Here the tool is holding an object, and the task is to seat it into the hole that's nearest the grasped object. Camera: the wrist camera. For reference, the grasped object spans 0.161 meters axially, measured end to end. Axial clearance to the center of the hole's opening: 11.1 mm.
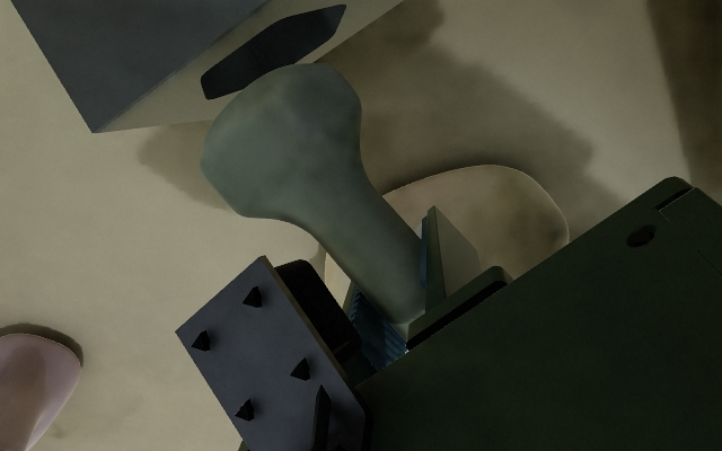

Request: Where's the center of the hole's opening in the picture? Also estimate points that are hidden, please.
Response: (273, 54)
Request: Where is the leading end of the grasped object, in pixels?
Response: (245, 99)
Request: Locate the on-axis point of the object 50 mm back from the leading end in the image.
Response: (345, 214)
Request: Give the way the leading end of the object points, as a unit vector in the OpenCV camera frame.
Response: [-0.66, -0.75, -0.07]
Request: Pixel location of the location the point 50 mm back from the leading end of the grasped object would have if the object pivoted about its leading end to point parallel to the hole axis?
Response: (321, 231)
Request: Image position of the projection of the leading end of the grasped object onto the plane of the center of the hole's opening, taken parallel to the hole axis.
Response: (227, 69)
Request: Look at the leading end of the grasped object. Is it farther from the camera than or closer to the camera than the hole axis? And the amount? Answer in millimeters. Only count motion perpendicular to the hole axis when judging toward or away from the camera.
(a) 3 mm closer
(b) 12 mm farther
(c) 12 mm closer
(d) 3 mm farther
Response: c
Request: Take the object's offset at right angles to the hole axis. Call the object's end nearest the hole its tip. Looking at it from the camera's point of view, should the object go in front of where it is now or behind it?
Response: behind
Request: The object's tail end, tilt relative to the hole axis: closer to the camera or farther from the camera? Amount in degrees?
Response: Closer, 1 degree
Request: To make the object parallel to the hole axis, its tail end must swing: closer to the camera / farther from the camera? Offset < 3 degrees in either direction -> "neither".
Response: neither
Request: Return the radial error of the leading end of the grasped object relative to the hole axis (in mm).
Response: 20 mm
